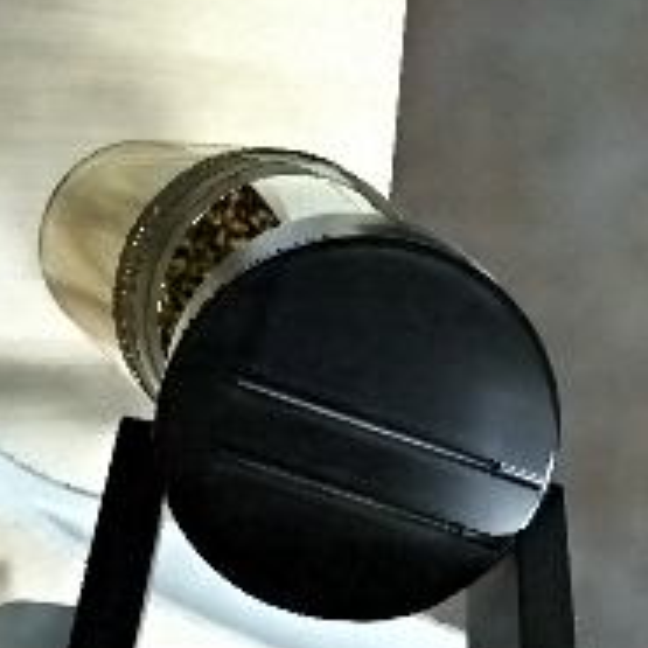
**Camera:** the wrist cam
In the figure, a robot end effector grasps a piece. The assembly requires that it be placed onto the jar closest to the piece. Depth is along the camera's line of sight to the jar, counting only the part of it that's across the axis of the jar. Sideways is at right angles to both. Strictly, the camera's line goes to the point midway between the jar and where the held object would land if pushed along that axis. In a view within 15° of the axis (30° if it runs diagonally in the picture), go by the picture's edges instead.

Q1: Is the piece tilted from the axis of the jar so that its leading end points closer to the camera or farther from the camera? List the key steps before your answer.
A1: Leading end at [347, 393]
10 mm back along its center line: [354, 416]
If it were straight, that would be at [381, 412]
The difference has a component of 19.6 px closer to the camera
At about 6.74 px/mm, that's 19.6 / 6.74 = 2.9 mm
Its tail end leans asin(2.9 / 10) = 17° that way, so its leading end points farther from the camera
Answer: farther
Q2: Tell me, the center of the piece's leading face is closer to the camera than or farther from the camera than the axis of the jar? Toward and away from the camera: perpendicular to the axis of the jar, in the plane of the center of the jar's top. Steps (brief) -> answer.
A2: Leading end at [347, 393], jar at [295, 313]
Gap along the axis ≈ 12.6 mm
Pushed straight on, it lands at [310, 371]
Its miss has a component of 40.2 px farther from the camera
Scale that way ≈ 6.18 px/mm
Offset = 40.2 / 6.18 = 6.5 mm
Answer: farther
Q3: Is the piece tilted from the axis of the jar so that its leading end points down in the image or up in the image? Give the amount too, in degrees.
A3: 12 degrees up
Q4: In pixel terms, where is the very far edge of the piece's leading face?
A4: [491, 480]
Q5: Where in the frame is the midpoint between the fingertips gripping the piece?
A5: [334, 477]
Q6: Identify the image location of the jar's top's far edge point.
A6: [410, 375]
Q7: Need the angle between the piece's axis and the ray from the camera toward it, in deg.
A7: 18
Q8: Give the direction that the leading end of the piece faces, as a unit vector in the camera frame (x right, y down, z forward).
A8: [-0.01, -0.27, 0.96]
